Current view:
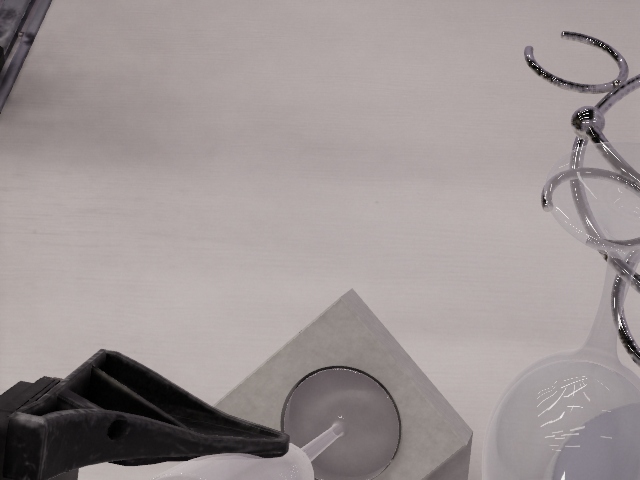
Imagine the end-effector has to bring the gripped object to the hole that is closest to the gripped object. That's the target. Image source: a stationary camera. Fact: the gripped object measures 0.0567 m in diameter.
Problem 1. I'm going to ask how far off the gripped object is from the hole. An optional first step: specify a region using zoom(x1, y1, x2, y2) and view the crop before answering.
zoom(190, 250, 420, 480)
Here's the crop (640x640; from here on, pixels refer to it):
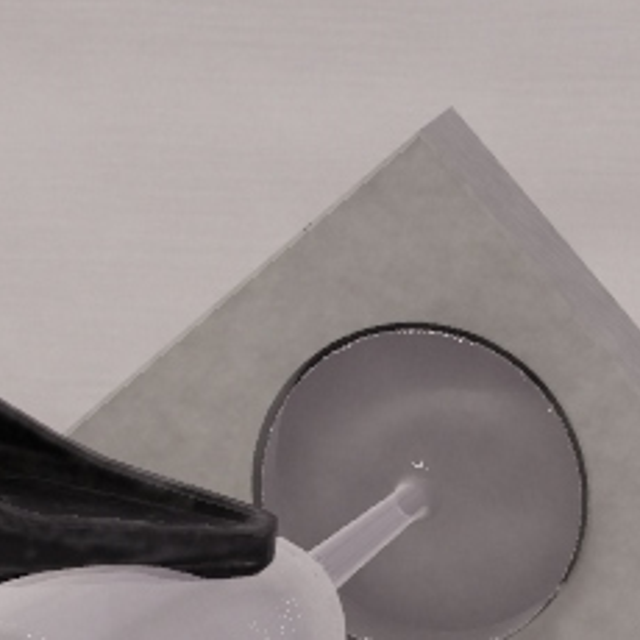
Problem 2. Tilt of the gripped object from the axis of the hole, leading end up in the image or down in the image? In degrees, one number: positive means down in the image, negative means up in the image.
1
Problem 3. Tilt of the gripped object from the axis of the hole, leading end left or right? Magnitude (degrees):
right, 4°
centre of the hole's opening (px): (418, 491)
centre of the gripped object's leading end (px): (421, 492)
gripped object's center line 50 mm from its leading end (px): (340, 556)
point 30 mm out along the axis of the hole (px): (382, 533)
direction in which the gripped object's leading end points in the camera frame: [0.27, -0.08, 0.96]
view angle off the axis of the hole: 18°
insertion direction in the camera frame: [0.21, -0.11, 0.97]
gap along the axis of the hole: 3.3 mm
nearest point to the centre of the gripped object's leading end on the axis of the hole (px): (414, 495)
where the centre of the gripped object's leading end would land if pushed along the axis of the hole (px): (425, 487)
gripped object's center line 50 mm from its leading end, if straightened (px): (360, 564)
